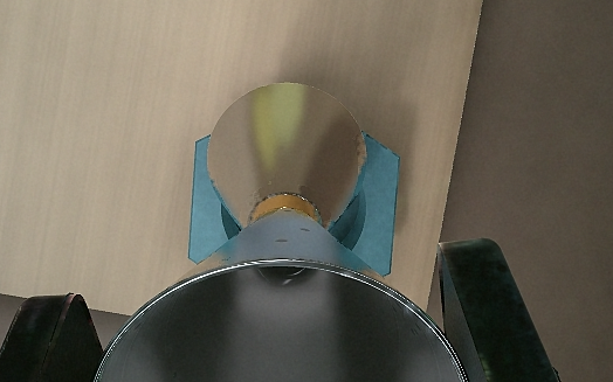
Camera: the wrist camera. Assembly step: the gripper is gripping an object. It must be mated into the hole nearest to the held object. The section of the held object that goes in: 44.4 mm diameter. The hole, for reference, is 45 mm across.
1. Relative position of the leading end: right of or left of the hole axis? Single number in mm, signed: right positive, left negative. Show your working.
Leading end at x=286, y=161, hole at x=293, y=207
Gap along the axis ≈ 21.5 mm
Pushed straight in, it lands at x=289, y=155
Its miss has a component of 4.4 px left
Scale that way ≈ 3.23 px/mm
Offset = 4.4 / 3.23 = 1.4 mm
Answer: -1.4
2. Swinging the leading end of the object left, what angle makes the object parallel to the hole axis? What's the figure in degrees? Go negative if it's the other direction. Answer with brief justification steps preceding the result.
Leading end at x=286, y=161
50 mm back along its center line: x=285, y=230
If it were straight, that would be at x=279, y=178
The difference has a component of 5.2 px right
At about 4.79 px/mm, that's 5.2 / 4.79 = 1.1 mm
Its rear end leans asin(1.1 / 50) = 1° that way, so its leading end points left
Answer: -1
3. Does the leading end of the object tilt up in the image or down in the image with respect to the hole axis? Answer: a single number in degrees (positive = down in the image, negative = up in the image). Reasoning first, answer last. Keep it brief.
Leading end at x=286, y=161
50 mm back along its center line: x=285, y=230
If it were straight, that would be at x=279, y=178
The difference has a component of 52.0 px down in the image
At about 4.75 px/mm, that's 52.0 / 4.75 = 10.9 mm
Its rear end leans asin(10.9 / 50) = 13° that way, so its leading end points up in the image
Answer: -13
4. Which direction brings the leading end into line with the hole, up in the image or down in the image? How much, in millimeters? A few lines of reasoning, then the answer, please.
Leading end at x=286, y=161, hole at x=293, y=207
Gap along the axis ≈ 21.5 mm
Pushed straight in, it lands at x=289, y=155
Its miss has a component of 52.1 px up in the image
Scale that way ≈ 3.21 px/mm
Offset = 52.1 / 3.21 = 16.2 mm
Answer: 16.2 mm down
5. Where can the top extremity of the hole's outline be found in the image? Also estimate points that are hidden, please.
x=293, y=135
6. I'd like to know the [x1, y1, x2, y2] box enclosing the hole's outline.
[221, 135, 365, 279]
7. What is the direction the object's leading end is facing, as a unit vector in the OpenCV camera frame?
[-0.01, -0.27, 0.96]
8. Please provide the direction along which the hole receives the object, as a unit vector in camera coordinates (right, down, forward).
[0.01, -0.06, 1.00]
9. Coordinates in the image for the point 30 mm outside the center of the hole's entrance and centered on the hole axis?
x=291, y=223
